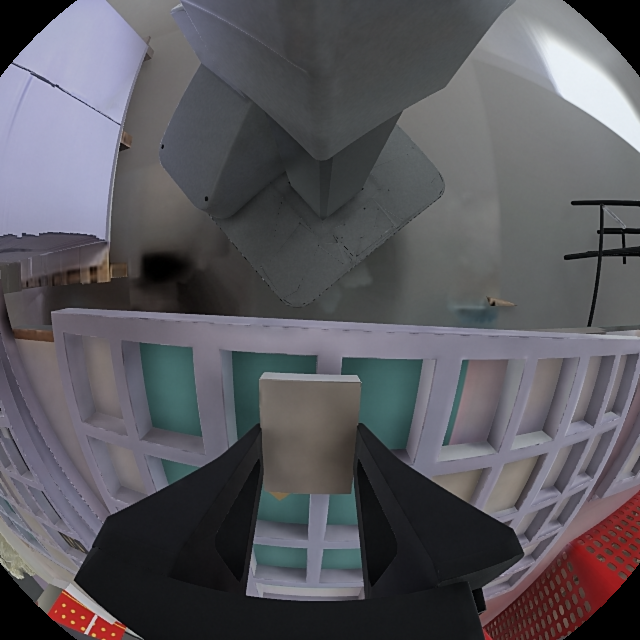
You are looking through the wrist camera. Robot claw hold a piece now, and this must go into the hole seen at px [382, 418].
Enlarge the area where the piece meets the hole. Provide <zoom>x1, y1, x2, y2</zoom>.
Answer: <zoom>110, 270, 460, 620</zoom>
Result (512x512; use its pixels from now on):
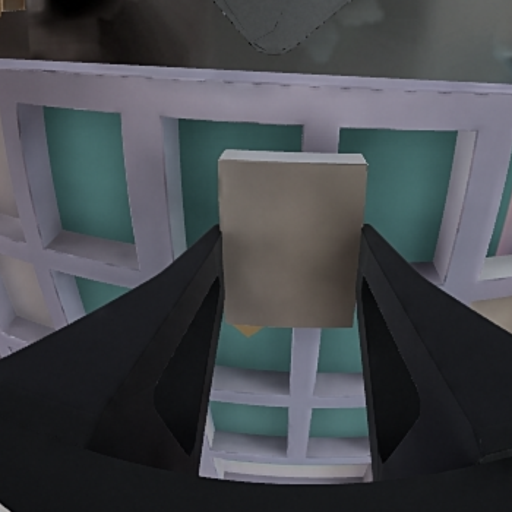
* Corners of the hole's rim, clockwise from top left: x=338, y=126, x=477, y=130, x=443, y=285, x=324, y=288
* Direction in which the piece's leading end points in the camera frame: [-0.01, -0.07, 1.00]
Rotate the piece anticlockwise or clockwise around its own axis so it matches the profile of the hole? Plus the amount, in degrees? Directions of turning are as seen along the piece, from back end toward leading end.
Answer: 1 degree clockwise
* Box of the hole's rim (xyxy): [324, 126, 477, 288]
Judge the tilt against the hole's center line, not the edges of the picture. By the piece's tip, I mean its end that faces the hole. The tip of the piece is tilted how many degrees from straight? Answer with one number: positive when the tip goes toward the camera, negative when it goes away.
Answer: -6°
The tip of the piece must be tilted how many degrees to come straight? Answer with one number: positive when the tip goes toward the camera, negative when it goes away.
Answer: +6°
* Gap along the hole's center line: 6 mm
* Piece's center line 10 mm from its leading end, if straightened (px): x=289, y=258
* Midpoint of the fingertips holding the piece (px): x=291, y=242
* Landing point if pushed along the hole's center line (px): x=291, y=228
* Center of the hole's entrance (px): x=398, y=217
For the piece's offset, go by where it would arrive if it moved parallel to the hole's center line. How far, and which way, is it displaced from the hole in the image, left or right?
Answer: 32 mm left
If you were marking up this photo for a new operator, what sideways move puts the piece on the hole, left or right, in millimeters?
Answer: Right, 32 mm
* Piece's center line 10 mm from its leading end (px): x=290, y=255
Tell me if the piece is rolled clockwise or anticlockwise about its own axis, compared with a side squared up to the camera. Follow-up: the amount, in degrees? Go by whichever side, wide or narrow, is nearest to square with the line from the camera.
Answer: 1 degree anticlockwise
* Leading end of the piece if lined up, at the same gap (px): x=402, y=226
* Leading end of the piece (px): x=291, y=238
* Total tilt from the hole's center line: 6 degrees
